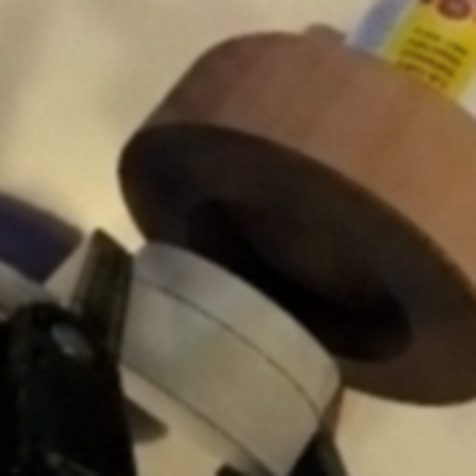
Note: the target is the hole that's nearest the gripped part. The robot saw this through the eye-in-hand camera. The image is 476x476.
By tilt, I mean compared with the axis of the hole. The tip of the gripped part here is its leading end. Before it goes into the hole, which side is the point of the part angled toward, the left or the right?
It's angled toward the right.
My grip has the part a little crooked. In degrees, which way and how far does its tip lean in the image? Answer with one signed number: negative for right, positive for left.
-2°
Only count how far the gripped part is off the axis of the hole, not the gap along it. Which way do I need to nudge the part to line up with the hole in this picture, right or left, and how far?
Right, 5 mm
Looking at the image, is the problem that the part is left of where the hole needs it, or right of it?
It's left of it.
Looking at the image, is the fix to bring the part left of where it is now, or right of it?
The fix is to bring it right.
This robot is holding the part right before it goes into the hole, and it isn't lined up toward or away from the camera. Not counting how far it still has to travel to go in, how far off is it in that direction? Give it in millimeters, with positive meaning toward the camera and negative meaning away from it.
+3 mm
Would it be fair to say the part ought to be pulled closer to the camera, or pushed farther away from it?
pushed
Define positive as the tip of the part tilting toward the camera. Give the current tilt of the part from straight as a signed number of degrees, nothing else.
4
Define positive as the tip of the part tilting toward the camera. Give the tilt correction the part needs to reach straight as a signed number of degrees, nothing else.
-4
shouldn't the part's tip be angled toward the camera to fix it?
no
